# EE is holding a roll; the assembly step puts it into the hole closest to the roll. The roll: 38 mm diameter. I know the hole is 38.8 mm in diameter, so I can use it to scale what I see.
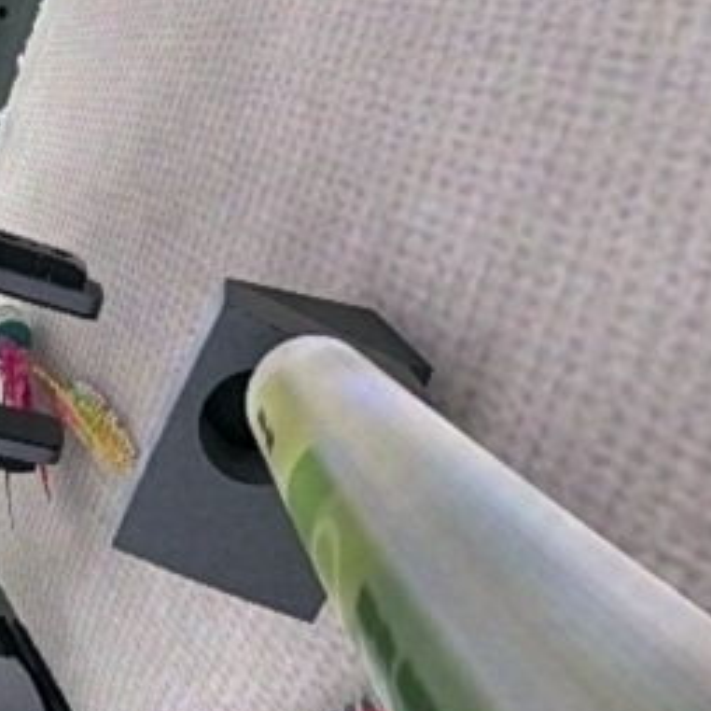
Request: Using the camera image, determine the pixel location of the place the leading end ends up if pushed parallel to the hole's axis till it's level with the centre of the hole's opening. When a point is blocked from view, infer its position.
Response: x=306, y=383
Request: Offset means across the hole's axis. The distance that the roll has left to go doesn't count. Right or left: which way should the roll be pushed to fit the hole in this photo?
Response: It should be pushed to the left.
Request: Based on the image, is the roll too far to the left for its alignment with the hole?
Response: No
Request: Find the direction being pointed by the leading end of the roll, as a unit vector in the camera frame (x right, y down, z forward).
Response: [-0.34, -0.11, 0.93]
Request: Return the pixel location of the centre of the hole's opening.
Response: x=260, y=428
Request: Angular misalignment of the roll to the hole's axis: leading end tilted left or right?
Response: Left
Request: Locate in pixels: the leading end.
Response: x=311, y=399
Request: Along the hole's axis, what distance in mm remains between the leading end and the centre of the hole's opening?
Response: 15 mm
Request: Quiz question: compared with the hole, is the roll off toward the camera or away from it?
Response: Toward it
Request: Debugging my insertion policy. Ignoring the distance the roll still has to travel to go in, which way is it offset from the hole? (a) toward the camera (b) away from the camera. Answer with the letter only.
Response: a
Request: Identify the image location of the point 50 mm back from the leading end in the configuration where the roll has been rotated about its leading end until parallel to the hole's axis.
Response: x=334, y=468
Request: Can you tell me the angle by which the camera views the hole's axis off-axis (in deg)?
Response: 21°
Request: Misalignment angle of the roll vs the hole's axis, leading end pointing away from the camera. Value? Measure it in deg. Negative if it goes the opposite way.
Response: 2
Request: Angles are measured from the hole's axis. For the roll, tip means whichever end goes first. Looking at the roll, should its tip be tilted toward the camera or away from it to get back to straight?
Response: toward
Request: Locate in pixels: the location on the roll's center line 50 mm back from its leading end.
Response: x=354, y=455
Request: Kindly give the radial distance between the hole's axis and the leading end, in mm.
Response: 20 mm
